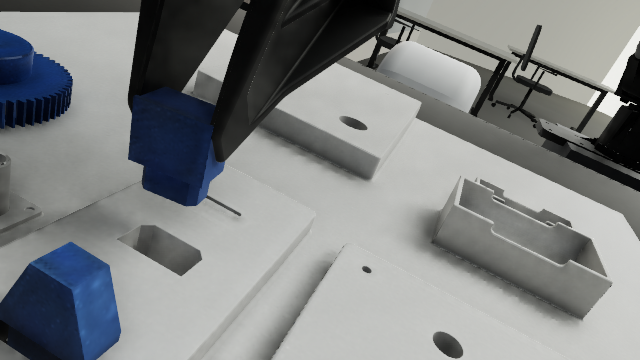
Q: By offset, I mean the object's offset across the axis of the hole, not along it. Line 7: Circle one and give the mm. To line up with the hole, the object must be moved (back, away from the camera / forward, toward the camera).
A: Forward, toward the camera, 9 mm
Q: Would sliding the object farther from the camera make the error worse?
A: Yes
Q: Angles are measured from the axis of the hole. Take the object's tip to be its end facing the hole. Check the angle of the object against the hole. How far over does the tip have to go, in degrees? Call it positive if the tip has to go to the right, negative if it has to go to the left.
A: -4°
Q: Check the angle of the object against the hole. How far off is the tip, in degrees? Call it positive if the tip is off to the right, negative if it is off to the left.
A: +4°
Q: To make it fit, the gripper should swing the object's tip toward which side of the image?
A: Left
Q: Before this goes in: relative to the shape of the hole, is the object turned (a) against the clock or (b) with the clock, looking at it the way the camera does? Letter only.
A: a
